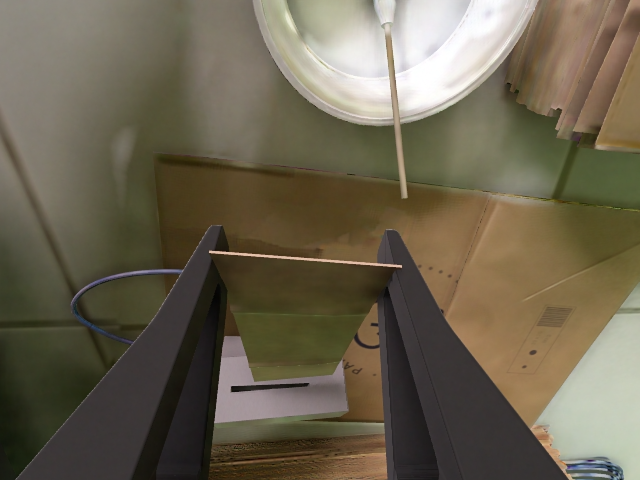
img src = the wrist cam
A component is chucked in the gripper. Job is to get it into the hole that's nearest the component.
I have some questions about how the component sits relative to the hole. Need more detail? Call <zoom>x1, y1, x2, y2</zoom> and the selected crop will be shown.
<zoom>150, 210, 370, 430</zoom>
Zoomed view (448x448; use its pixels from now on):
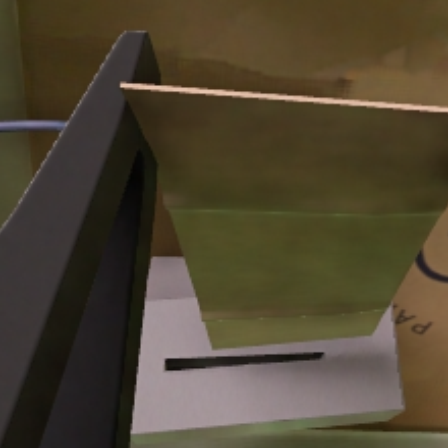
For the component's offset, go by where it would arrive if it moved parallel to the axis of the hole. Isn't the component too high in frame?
Yes
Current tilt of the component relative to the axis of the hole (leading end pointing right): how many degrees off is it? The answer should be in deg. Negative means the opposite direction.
4
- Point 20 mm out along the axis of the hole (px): [248, 346]
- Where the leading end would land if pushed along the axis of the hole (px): [288, 352]
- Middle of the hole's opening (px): [245, 358]
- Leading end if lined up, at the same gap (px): [247, 347]
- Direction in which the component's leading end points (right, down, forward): [-0.07, 0.48, 0.88]
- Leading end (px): [293, 341]
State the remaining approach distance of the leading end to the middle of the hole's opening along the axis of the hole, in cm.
Can't tell exactly when looking along the axis: about 1.30 to 4.10 cm. A side view would settle it.
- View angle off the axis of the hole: 10°
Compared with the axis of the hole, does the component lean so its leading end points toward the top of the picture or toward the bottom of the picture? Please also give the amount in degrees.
Up, 1°
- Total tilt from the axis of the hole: 4°
